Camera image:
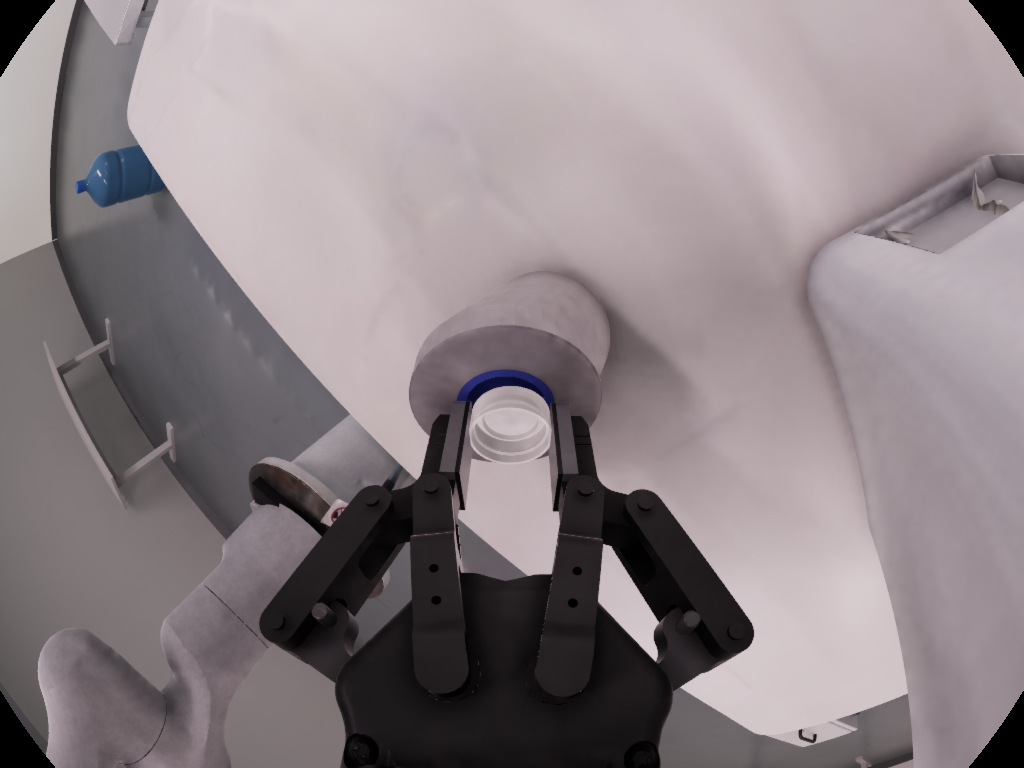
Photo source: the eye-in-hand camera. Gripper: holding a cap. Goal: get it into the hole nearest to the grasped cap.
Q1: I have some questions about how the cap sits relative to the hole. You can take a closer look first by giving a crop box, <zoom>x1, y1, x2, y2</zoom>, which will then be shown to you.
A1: <zoom>410, 290, 600, 480</zoom>
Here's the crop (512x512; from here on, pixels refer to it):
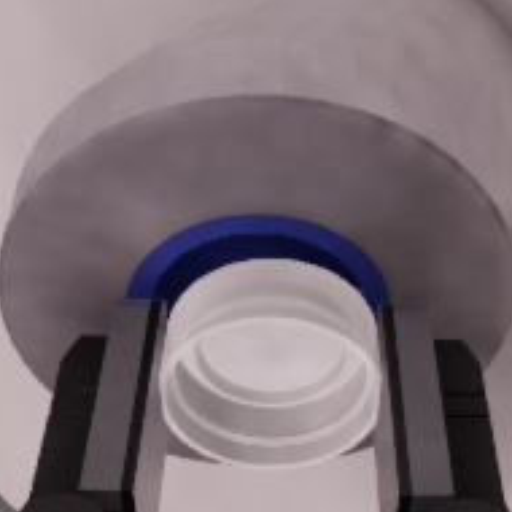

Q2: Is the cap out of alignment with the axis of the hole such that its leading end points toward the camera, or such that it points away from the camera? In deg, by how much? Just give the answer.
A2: away, 2.6°

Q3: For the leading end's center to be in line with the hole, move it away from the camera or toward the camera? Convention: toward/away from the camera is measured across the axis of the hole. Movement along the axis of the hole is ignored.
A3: toward

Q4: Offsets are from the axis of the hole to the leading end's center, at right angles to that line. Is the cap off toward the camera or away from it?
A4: away

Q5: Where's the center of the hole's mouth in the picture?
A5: (257, 314)

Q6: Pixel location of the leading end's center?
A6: (271, 335)

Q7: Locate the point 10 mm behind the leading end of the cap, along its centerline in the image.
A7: (271, 384)

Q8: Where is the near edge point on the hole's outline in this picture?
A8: (256, 233)

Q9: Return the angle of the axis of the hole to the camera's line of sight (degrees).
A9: 46.1°

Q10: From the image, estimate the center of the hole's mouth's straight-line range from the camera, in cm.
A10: 16.6 cm

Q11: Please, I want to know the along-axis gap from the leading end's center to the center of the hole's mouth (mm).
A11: 2 mm

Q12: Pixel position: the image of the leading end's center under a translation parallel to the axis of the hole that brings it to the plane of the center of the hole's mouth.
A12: (271, 323)
